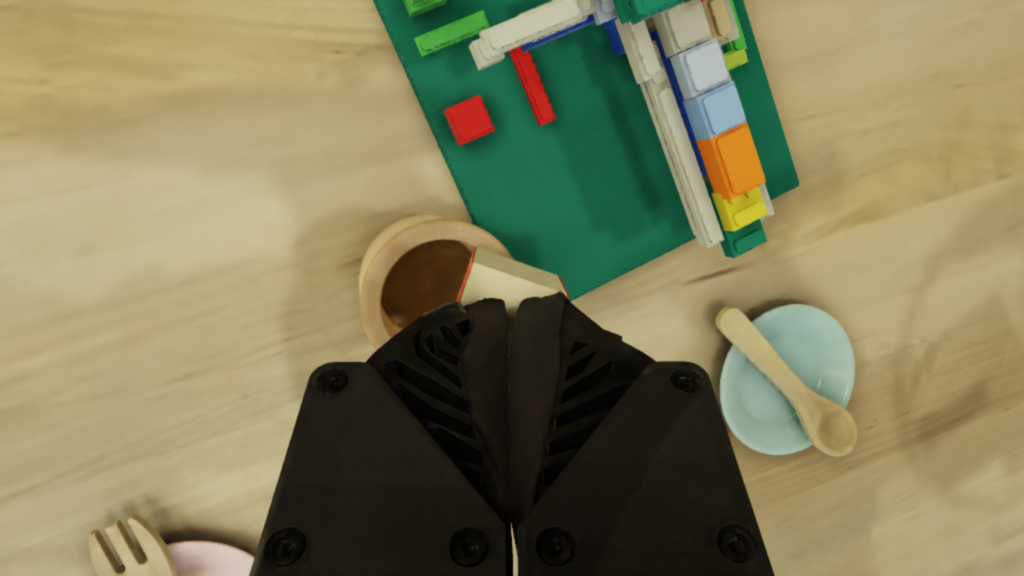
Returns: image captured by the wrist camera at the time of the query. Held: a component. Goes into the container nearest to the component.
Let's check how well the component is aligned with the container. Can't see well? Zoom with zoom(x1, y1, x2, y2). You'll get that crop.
zoom(250, 120, 650, 520)
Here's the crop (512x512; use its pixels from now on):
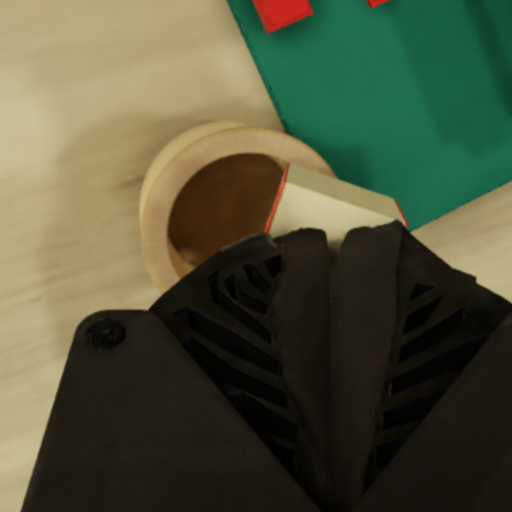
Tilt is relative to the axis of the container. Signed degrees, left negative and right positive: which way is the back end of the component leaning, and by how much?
-12.8°
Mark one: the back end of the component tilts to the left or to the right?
left
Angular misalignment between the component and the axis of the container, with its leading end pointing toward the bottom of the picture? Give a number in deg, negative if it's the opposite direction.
-3.9
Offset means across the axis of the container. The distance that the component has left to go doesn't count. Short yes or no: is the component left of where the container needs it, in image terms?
No
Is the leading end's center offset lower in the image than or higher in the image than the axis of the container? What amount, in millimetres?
Higher, 1.9 mm
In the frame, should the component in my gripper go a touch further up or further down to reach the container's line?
down
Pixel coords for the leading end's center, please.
[324, 231]
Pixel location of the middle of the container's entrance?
[249, 233]
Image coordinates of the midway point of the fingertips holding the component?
[330, 219]
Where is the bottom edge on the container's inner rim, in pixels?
[251, 311]
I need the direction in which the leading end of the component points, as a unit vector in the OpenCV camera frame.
[-0.02, -0.21, 0.98]
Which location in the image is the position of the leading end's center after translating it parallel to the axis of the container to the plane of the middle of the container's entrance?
[313, 224]
